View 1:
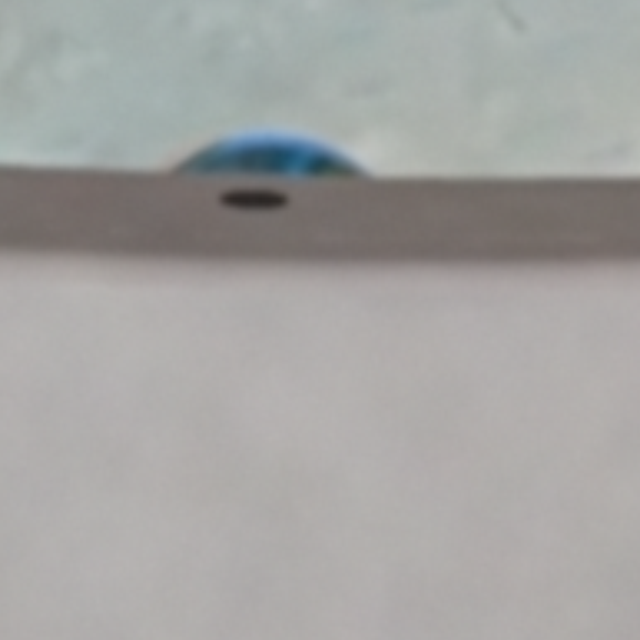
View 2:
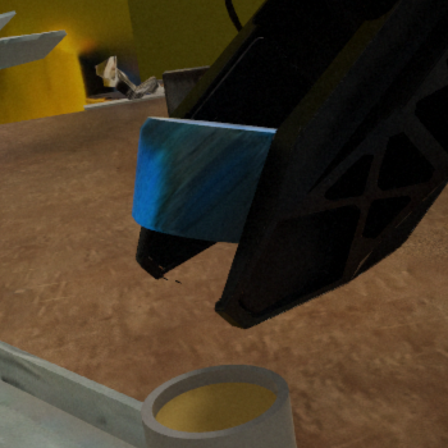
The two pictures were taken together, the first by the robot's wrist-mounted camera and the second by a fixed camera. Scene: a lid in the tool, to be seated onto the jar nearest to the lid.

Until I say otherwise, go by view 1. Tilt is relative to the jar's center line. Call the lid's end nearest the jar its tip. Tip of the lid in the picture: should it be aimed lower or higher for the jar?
lower
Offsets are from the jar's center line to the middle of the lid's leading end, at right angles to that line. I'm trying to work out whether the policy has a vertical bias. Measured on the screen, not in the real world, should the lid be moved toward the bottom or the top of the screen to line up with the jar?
Top
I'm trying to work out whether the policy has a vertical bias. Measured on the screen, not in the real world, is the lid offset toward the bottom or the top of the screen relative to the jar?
Bottom
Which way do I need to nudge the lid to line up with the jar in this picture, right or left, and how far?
Left, 5.3 mm
